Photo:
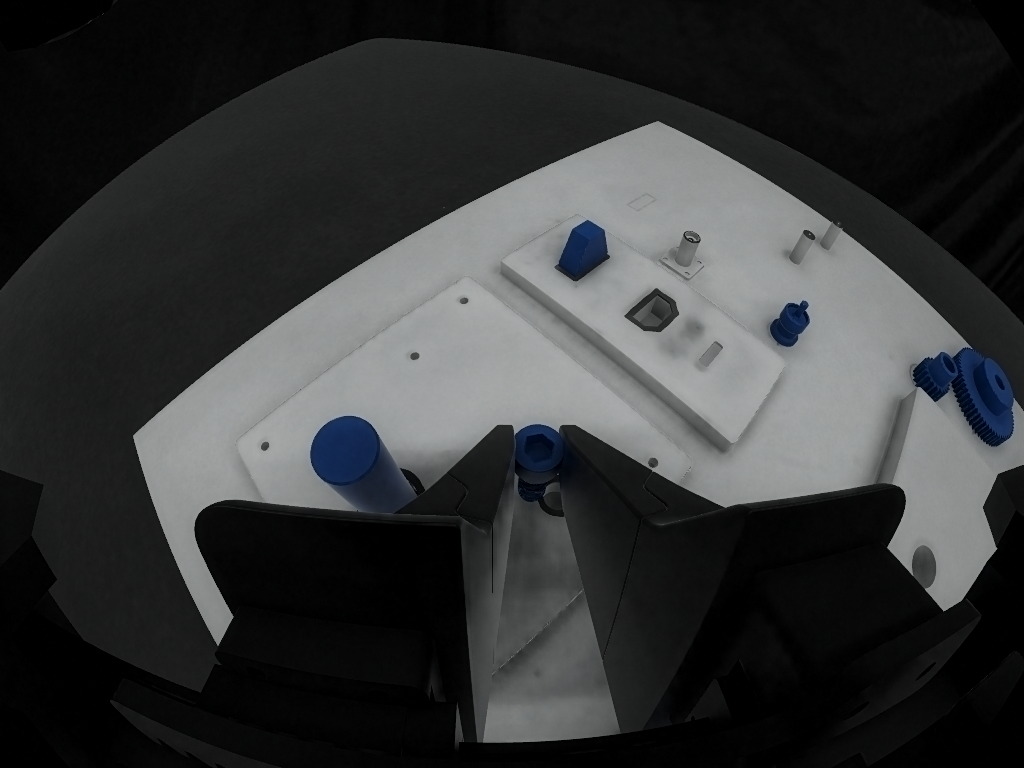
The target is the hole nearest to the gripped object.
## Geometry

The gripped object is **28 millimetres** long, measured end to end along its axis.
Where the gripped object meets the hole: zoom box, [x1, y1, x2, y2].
[460, 420, 600, 560]
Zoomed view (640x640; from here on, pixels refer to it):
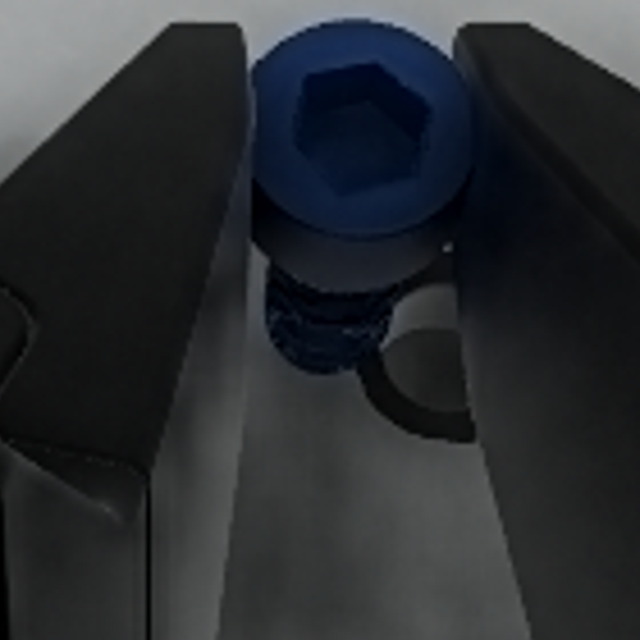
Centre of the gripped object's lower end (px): (326, 314)
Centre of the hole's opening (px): (449, 346)
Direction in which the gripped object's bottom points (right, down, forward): [-0.02, 0.56, 0.83]
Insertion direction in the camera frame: [-0.01, 0.52, 0.85]
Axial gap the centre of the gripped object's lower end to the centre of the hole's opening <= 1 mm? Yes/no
Yes
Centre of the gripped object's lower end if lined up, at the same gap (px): (449, 344)
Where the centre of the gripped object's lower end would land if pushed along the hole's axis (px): (326, 316)
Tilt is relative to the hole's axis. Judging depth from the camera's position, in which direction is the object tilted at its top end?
Away from the camera's position
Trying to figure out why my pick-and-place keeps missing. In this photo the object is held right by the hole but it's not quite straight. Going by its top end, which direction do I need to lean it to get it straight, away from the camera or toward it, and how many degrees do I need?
Toward the camera, 3°
